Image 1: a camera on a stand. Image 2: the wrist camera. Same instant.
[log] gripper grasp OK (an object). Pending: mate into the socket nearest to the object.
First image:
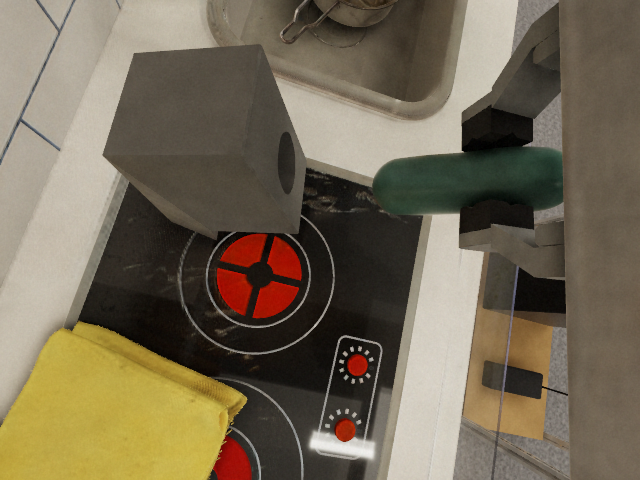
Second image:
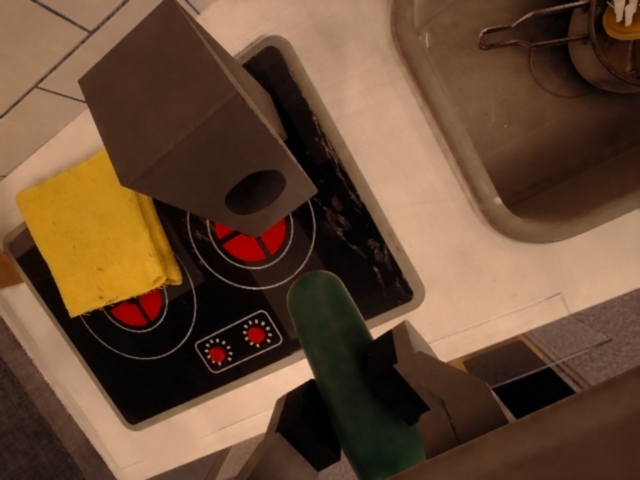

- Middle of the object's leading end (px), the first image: (373,188)
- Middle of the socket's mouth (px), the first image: (287,162)
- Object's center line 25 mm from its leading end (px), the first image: (434,184)
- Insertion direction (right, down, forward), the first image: [-0.98, -0.04, 0.18]
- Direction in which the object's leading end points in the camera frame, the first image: [-0.91, -0.01, 0.41]
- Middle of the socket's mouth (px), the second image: (257,193)
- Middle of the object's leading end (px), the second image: (306,276)
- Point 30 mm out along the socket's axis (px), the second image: (295,255)
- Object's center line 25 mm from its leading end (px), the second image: (333,333)
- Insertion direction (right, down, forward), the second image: [-0.53, -0.79, 0.31]
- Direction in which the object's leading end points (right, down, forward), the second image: [-0.41, -0.75, 0.52]
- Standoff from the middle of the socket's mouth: 34.8 mm
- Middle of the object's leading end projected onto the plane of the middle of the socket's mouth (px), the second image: (266,210)
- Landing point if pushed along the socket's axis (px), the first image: (294,187)
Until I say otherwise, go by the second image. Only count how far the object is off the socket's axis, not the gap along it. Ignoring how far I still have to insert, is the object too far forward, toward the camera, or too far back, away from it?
It's too far back.
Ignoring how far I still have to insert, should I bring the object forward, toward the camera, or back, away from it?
I should bring it forward.
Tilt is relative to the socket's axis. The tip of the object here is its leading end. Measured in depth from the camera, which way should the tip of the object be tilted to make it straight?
Toward the camera
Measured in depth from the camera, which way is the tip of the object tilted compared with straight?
Away from the camera
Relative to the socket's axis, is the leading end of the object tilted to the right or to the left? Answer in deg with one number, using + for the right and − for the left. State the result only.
5.9
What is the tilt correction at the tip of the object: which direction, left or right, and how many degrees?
Left, 5.9°
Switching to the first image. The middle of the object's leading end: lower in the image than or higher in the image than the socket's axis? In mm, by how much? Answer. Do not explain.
Lower, 10.3 mm
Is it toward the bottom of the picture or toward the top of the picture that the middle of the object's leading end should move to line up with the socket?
Up
